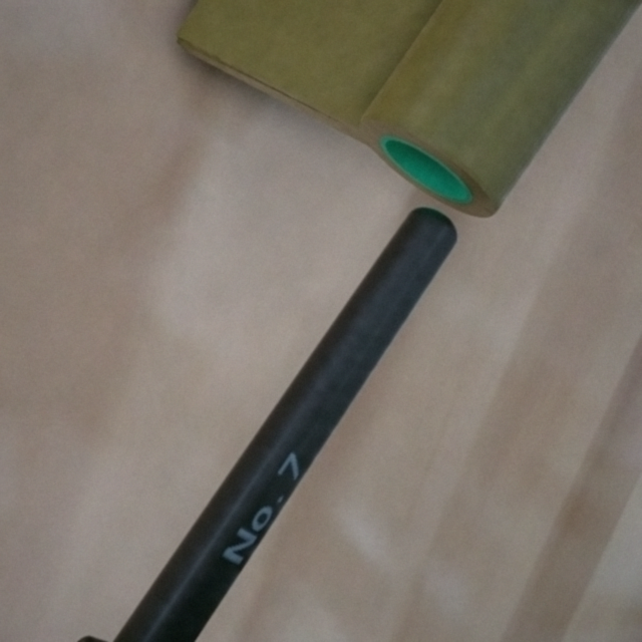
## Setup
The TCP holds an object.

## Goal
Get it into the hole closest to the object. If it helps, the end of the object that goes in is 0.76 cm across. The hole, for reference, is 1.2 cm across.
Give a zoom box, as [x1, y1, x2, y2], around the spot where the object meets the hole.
[250, 80, 590, 420]
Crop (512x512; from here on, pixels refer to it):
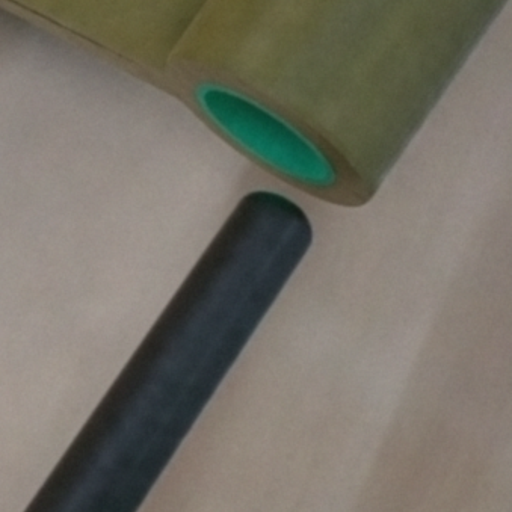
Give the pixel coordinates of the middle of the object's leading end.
(288, 203)
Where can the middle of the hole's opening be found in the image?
(264, 136)
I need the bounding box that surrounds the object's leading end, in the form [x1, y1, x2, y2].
[253, 177, 323, 228]
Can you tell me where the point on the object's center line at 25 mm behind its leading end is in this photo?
(121, 451)
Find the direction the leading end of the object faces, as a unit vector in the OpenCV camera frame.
[0.56, -0.82, 0.14]
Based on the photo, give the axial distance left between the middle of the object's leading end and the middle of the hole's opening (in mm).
3.2 mm
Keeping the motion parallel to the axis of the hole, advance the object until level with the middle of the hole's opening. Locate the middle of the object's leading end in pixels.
(309, 172)
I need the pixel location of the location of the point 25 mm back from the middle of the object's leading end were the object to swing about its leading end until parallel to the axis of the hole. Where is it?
(117, 449)
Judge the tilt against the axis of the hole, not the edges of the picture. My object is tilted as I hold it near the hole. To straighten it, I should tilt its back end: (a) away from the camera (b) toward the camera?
a
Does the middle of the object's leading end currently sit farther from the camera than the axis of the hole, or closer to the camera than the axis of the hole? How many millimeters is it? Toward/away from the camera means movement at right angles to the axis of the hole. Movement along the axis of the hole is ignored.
Farther, 1.3 mm
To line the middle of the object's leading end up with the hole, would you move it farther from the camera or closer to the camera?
Closer
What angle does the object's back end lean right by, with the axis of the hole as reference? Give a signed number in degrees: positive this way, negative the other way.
+1
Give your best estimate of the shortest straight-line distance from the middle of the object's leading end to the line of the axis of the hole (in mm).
5.0 mm
